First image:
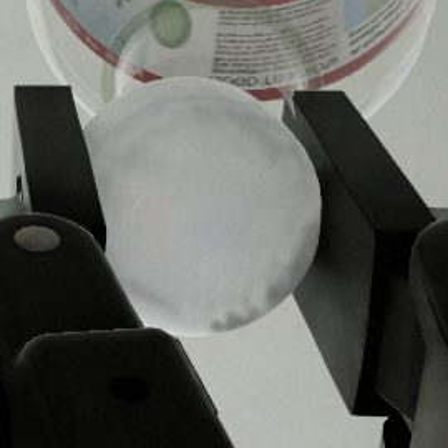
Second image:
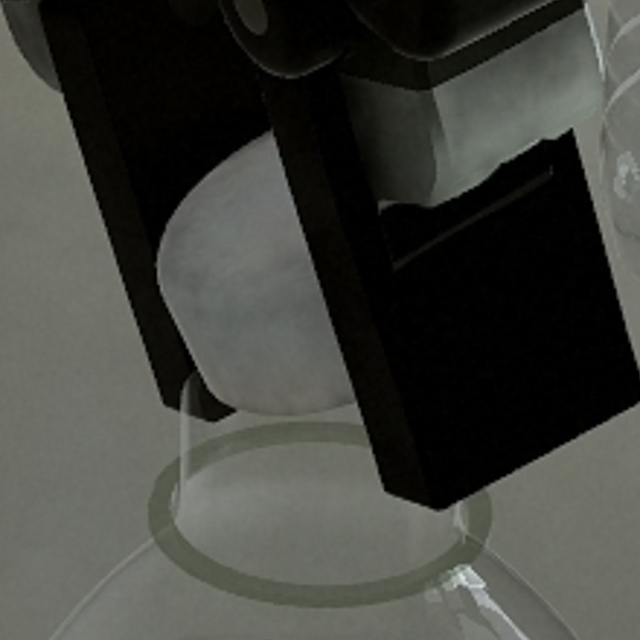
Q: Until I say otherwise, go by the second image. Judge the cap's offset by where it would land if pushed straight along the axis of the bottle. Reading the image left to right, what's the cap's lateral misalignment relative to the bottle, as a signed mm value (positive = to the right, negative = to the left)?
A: +3 mm

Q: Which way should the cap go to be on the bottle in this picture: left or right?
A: left

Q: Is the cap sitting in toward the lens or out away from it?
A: out

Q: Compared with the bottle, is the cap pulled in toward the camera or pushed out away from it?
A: Pushed out

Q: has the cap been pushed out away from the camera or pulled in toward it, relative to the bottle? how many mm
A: pushed out away from the camera, 1 mm

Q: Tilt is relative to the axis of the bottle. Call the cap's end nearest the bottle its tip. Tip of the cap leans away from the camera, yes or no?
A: Yes

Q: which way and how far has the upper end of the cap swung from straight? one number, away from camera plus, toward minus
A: -2°

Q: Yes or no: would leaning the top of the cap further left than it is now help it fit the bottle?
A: no

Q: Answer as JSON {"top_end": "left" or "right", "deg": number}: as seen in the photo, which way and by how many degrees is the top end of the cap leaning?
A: {"top_end": "left", "deg": 26}
